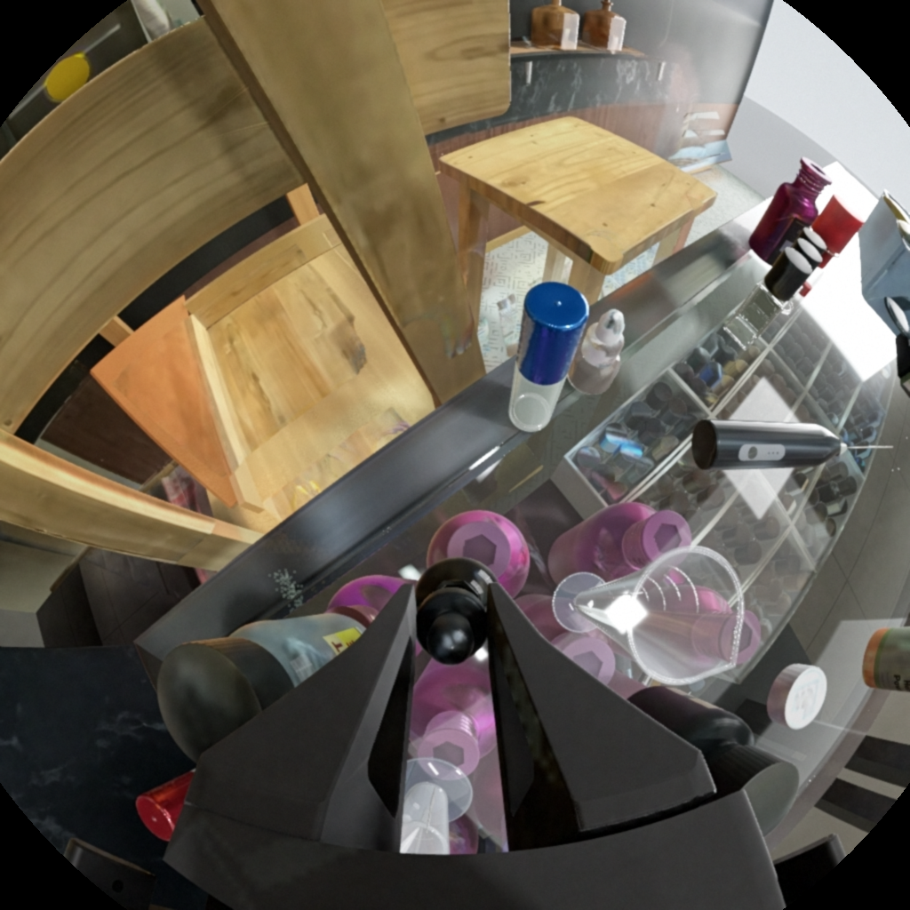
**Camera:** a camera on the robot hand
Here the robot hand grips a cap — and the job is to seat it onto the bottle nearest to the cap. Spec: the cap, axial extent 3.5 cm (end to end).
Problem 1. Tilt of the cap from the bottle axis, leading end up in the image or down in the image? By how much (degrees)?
Up, 6°

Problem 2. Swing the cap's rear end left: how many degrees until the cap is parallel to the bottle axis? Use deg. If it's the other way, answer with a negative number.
3

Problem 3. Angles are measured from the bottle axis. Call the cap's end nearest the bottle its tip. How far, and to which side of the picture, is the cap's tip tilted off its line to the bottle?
3° to the left

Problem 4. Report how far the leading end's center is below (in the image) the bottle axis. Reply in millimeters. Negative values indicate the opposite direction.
5

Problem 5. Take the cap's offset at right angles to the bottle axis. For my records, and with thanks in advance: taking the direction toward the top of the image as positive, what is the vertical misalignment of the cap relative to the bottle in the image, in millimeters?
-5 mm

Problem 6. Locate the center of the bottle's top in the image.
[453, 604]

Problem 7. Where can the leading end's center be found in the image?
[451, 619]

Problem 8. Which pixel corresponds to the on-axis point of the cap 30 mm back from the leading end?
[450, 643]

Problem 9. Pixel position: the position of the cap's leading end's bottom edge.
[451, 652]

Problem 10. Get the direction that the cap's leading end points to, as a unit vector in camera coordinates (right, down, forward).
[0.01, 0.22, 0.98]

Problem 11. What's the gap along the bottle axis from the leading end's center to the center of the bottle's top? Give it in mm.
Can't tell exactly when looking along the axis: roughly 0 to 6 mm. A look from the side would help.

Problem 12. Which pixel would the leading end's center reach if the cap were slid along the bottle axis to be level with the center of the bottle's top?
[452, 619]
